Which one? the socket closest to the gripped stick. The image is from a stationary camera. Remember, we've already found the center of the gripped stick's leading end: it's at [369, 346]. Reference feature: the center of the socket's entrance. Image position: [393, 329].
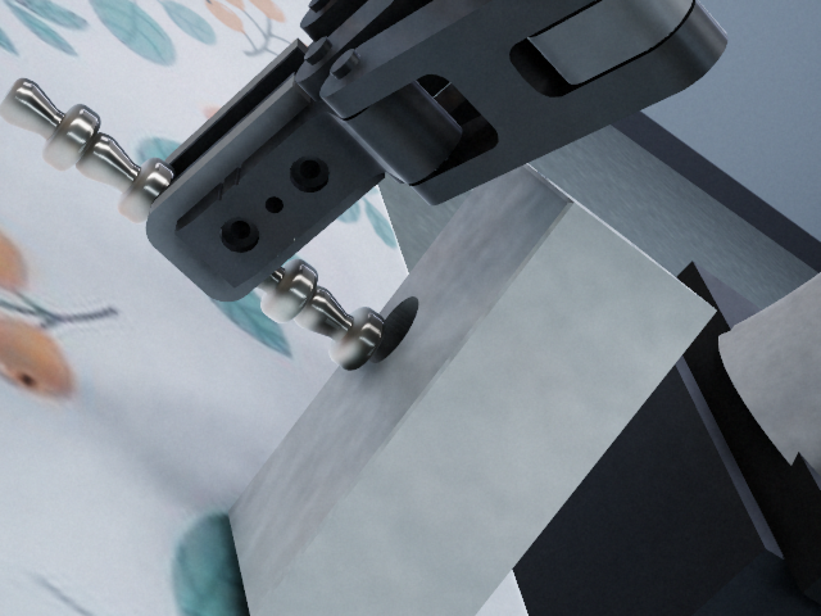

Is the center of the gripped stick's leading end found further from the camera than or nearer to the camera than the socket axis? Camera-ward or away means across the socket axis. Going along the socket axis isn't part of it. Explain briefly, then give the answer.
Leading end at [369, 346], socket at [393, 329]
Gap along the axis ≈ 1.4 mm
Pushed straight in, it lands at [375, 351]
Its miss has a component of 2.8 px further from the camera
Scale that way ≈ 1.77 px/mm
Offset = 2.8 / 1.77 = 1.6 mm
So: further

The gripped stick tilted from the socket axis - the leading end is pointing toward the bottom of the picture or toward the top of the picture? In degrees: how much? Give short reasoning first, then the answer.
Leading end at [369, 346]
50 mm back along its center line: [146, 190]
If it were straight, that would be at [144, 193]
The difference has a component of 3.2 px toward the top of the picture
At about 5.74 px/mm, that's 3.2 / 5.74 = 0.6 mm
Its back end leans asin(0.6 / 50) = 1° that way, so its leading end points toward the bottom of the picture
So: 1° down

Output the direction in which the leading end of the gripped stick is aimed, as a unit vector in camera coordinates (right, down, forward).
[0.77, 0.55, 0.32]

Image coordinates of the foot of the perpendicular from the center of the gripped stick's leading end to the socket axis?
[387, 325]

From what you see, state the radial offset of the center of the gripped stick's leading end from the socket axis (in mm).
5.4
